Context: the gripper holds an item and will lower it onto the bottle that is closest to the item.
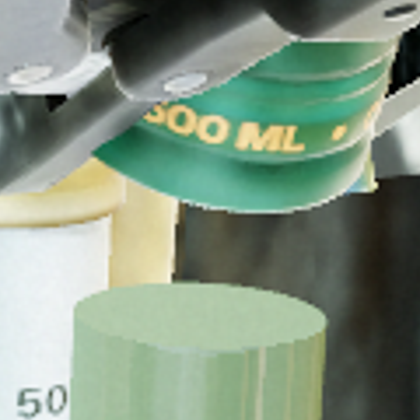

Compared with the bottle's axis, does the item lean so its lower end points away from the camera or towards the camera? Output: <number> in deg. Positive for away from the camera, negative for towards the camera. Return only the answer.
17
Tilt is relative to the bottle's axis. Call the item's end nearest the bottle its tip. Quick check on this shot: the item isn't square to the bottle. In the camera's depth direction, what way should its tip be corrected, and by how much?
Toward the camera, 17°
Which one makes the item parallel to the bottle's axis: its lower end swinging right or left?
Right
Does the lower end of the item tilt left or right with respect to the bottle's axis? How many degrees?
11° left
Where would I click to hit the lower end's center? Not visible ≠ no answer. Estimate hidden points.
[208, 134]
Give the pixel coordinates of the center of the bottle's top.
[199, 314]
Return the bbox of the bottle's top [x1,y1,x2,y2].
[74, 283, 325, 348]
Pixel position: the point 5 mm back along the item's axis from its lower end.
[220, 91]
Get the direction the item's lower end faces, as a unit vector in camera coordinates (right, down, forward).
[-0.14, 0.81, 0.57]
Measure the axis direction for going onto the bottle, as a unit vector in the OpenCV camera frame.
[-0.01, 0.96, 0.29]
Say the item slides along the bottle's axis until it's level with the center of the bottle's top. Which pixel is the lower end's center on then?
[198, 315]
